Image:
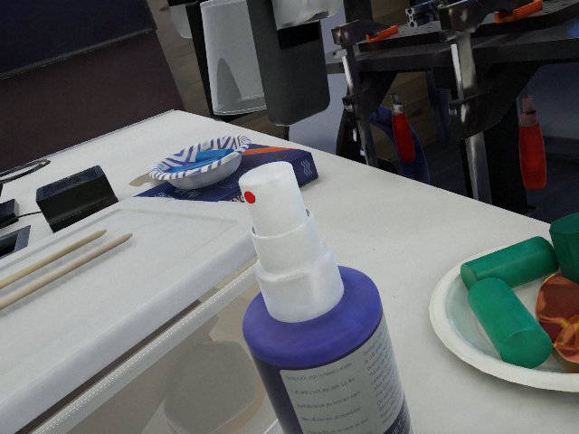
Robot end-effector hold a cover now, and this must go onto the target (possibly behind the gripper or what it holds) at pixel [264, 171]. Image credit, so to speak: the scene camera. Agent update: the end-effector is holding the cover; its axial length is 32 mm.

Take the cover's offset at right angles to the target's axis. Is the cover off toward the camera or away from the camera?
away from the camera

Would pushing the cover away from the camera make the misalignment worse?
Yes
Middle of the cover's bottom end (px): [253, 104]
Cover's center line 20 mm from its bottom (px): [239, 38]
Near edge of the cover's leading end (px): [255, 111]
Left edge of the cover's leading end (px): [213, 112]
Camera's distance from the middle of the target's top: 14.7 cm
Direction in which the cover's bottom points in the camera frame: [0.17, 0.90, 0.40]
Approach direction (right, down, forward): [0.28, 0.87, 0.39]
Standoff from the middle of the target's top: 18.7 mm
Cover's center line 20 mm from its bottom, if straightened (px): [232, 40]
